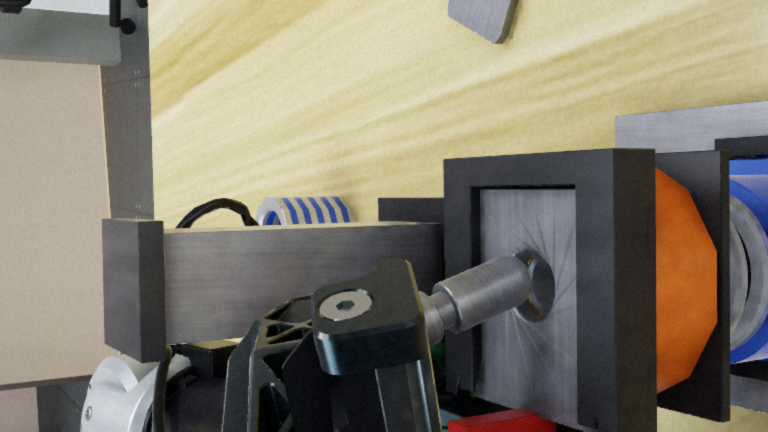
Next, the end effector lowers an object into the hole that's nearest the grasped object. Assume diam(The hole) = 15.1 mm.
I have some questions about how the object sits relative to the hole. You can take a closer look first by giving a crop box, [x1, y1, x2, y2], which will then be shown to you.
[340, 180, 540, 380]
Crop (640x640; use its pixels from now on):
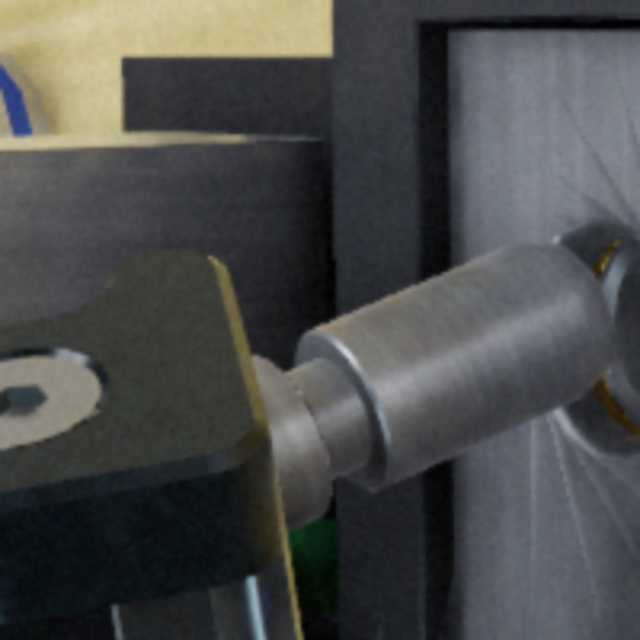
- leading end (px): (575, 307)
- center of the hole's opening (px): (607, 338)
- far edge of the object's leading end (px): (535, 308)
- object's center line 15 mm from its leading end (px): (402, 384)
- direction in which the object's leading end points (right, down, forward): [0.86, -0.33, 0.39]
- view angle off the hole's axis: 50°
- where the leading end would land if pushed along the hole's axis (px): (599, 305)
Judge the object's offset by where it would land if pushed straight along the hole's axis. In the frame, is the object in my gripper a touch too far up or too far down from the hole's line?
up
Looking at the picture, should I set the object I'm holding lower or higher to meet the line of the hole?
lower
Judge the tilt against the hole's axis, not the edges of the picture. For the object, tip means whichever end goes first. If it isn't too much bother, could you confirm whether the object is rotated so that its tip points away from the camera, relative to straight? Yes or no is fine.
No
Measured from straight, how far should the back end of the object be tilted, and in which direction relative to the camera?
9°, toward the camera
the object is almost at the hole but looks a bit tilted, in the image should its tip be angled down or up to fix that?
its tip should be angled down.
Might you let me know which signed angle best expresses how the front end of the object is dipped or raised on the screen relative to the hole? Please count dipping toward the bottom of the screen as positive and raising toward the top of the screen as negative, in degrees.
-17°
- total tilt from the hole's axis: 19°
